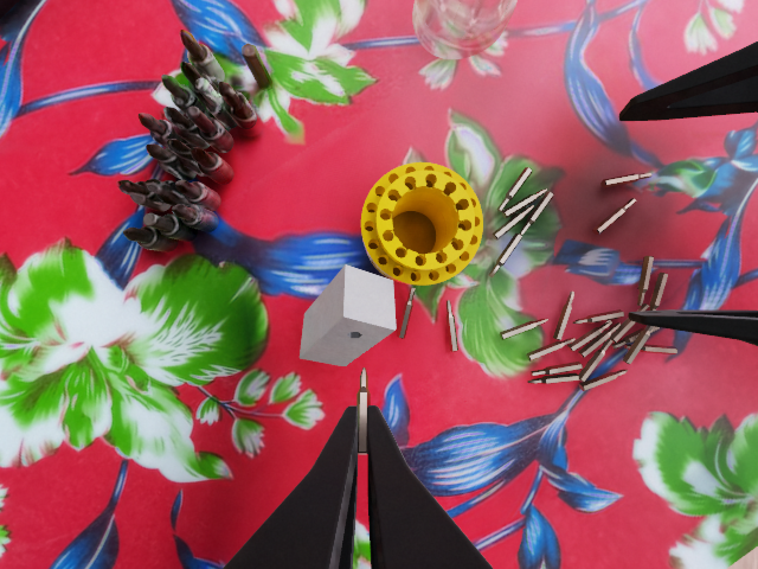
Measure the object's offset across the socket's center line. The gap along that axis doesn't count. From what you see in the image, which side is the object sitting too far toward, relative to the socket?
The right

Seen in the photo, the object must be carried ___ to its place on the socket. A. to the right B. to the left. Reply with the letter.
B

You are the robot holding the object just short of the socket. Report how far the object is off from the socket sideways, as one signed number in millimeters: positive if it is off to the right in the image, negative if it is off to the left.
+3.6 mm
